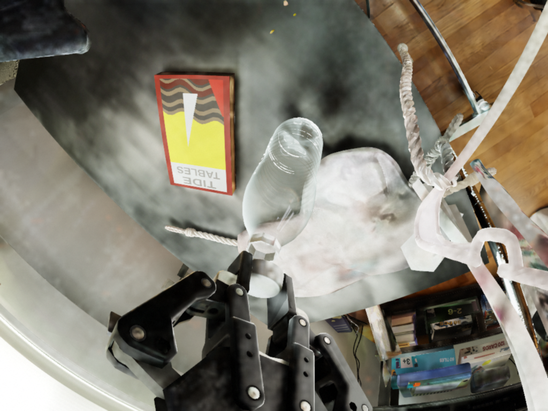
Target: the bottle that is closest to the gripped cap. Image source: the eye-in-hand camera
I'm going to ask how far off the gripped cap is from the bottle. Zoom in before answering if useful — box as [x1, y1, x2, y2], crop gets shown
[220, 210, 320, 310]
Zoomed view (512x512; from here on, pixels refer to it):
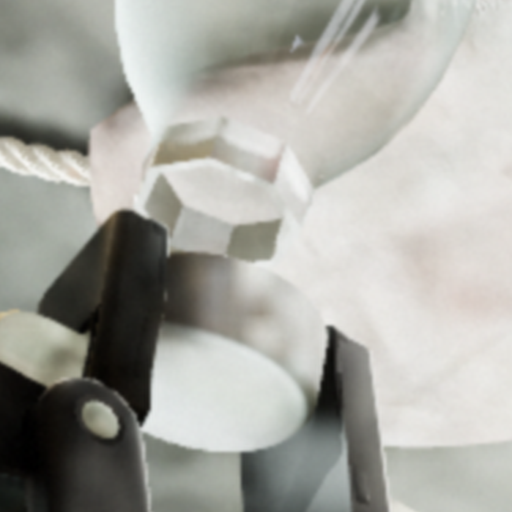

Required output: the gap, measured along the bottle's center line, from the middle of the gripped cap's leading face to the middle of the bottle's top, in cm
1.9

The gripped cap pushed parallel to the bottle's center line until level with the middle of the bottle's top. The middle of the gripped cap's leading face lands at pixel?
(249,218)

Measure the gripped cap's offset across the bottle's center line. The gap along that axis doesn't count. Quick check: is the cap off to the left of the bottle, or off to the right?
It's off to the right.

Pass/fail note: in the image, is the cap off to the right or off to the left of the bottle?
Off to the right

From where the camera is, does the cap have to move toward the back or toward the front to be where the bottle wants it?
back

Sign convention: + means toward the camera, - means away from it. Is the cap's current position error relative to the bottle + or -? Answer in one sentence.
The error is +.

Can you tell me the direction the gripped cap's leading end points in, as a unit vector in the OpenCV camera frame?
[0.16, -0.63, 0.76]

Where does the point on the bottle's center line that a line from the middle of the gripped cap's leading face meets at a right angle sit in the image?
(180,320)

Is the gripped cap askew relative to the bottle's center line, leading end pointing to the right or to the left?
Left

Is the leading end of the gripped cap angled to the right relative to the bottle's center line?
No

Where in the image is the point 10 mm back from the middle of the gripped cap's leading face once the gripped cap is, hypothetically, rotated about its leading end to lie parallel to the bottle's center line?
(197,382)

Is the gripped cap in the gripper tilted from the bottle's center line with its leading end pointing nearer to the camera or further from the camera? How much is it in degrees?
0 deg

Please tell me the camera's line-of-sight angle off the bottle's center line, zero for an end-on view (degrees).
51

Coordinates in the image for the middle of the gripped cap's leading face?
(216,321)

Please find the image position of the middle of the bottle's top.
(215,218)

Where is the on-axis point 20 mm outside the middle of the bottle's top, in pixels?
(178,327)
